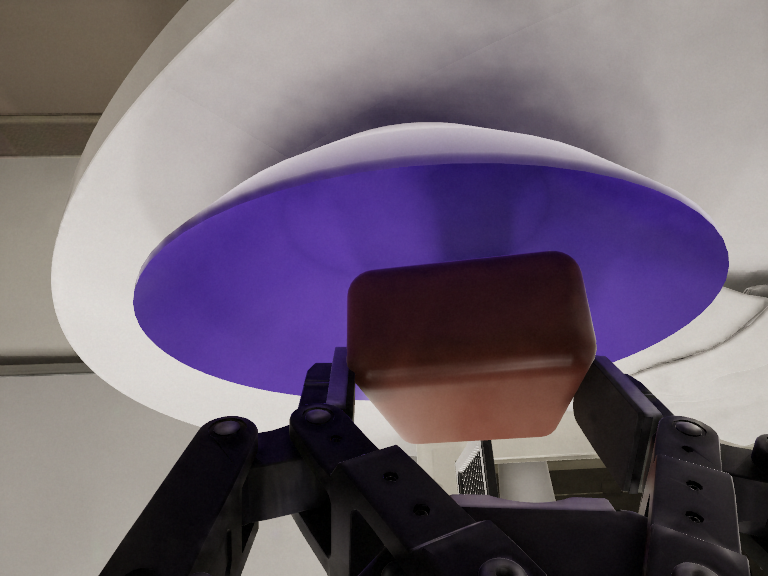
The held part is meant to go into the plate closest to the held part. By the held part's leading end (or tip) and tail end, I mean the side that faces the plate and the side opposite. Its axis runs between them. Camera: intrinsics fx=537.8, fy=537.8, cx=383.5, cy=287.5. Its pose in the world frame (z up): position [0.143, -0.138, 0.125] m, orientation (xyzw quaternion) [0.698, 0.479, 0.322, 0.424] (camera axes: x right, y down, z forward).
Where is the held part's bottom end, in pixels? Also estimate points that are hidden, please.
(465, 318)
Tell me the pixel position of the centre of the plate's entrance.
(423, 331)
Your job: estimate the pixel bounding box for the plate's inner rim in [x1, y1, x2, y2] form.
[140, 164, 721, 397]
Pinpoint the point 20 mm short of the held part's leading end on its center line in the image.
(470, 373)
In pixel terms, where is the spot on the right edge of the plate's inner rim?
(698, 307)
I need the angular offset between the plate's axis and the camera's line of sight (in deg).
69 degrees
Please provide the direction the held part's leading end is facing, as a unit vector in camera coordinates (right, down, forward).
[-0.03, -0.90, 0.44]
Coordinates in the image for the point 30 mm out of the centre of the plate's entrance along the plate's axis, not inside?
(429, 410)
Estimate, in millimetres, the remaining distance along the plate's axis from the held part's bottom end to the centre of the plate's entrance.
0.8 mm
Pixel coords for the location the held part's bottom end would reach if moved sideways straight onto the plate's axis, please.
(423, 333)
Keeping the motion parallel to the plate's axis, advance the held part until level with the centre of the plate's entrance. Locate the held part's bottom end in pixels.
(464, 316)
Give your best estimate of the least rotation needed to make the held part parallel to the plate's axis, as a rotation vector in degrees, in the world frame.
[-1, 1, 0]
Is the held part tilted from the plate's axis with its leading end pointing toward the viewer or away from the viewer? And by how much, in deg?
0 degrees
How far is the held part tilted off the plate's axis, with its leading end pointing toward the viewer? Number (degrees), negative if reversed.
0
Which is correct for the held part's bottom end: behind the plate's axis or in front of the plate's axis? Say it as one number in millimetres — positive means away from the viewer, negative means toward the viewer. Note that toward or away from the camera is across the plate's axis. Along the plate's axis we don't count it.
-10.9
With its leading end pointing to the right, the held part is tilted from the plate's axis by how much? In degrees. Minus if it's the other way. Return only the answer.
1
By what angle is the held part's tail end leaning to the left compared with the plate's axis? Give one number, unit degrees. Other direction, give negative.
1
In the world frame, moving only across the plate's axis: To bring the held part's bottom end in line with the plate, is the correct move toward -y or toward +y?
-y
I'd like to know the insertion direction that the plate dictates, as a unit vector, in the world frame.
[0.00, 0.00, -1.00]
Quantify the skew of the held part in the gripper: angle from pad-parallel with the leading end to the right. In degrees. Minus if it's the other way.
-2
